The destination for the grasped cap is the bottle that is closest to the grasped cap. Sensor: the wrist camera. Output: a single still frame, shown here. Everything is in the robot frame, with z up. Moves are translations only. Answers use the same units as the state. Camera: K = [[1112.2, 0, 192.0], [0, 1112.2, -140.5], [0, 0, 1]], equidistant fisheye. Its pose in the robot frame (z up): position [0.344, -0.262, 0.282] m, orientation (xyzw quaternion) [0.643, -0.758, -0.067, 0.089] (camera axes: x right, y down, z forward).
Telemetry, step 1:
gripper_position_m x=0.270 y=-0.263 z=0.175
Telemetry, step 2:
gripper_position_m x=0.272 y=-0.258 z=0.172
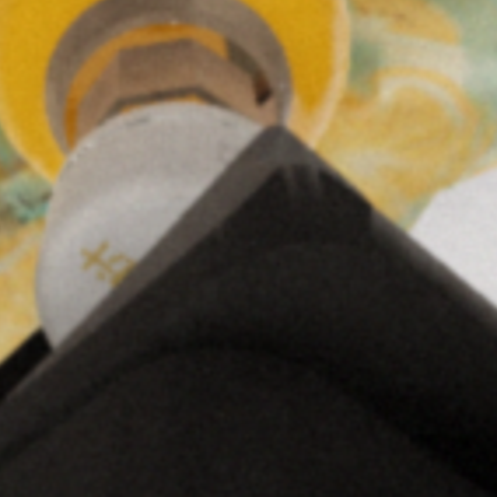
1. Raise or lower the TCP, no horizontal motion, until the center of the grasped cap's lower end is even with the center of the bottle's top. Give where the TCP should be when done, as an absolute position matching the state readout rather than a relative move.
x=0.272 y=-0.258 z=0.161
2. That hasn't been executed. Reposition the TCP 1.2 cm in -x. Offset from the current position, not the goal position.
x=-0.012 y=0.000 z=0.000
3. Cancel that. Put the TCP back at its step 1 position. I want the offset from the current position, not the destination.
x=-0.002 y=-0.005 z=0.003
